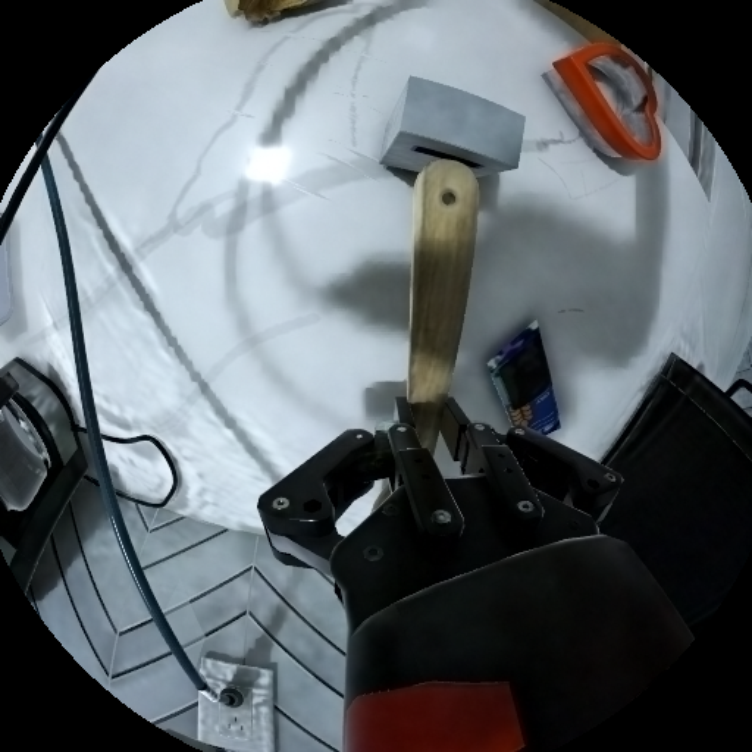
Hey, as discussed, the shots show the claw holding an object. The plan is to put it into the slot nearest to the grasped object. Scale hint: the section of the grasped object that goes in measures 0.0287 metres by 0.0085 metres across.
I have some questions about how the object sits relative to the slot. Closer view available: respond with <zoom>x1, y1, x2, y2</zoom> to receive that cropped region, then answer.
<zoom>340, 90, 580, 330</zoom>
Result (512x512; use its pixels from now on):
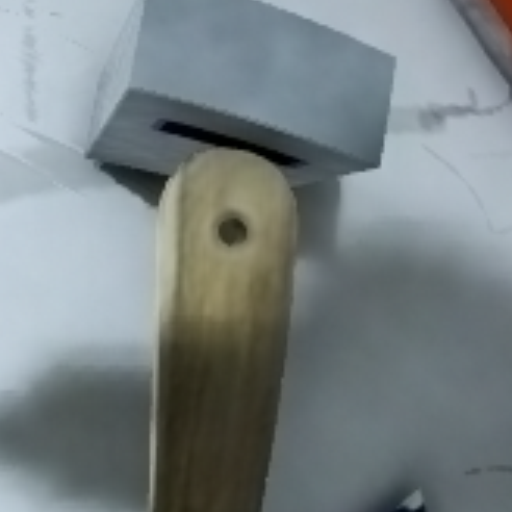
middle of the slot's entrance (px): [230, 143]
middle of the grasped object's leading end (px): [231, 151]
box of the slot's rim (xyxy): [157, 120, 303, 166]
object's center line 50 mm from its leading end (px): [218, 375]
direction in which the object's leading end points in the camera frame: [0.02, -0.85, -0.52]
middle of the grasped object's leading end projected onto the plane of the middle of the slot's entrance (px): [233, 140]
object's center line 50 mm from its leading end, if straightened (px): [187, 371]

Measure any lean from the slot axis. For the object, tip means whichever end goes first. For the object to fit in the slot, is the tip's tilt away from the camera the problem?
No

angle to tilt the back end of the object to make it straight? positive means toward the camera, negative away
+3°

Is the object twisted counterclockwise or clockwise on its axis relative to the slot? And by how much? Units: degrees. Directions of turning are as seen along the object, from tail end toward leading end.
counterclockwise, 5 deg

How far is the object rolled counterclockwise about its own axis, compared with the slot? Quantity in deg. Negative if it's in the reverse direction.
5

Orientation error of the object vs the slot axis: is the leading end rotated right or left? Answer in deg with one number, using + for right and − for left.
-8

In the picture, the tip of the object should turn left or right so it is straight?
right

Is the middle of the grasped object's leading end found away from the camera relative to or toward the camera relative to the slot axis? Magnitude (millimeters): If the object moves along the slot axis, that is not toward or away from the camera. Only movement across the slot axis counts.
Can't tell exactly from this view: somewhere between 8.0 mm toward and 3.0 mm away. A closer look or another angle would help.
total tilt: 8 deg
